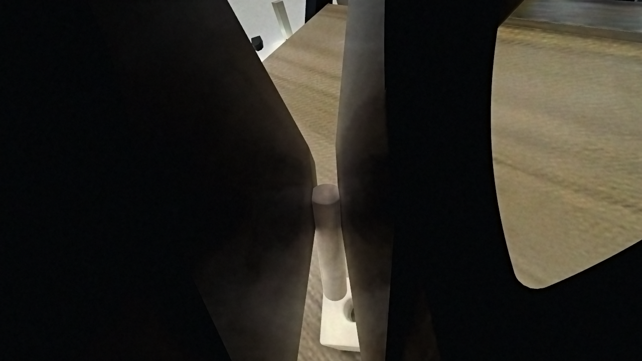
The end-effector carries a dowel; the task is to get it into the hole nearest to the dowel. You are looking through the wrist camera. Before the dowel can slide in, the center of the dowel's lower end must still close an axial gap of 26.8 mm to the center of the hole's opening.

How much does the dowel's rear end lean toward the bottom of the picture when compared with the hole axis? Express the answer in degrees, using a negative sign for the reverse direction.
-18
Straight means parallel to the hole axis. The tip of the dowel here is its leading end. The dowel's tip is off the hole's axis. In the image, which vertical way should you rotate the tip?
Up
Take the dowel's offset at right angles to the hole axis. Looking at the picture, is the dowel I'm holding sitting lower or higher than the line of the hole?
higher
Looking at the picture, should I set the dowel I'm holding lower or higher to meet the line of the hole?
lower
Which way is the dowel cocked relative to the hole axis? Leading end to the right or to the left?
left
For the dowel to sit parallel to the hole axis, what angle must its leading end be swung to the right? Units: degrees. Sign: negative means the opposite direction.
14
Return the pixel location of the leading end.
x=335, y=290
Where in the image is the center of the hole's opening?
x=353, y=309
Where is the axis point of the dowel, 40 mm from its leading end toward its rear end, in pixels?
x=327, y=213
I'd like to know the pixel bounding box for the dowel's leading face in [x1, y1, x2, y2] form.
[323, 279, 347, 301]
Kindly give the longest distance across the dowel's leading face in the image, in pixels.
24 px
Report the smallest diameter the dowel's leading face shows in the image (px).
22 px
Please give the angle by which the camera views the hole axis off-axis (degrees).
17°
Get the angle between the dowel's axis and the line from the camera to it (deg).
31°
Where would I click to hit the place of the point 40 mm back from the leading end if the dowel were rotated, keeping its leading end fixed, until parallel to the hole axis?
x=290, y=254
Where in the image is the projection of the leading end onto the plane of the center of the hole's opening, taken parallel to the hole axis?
x=353, y=304
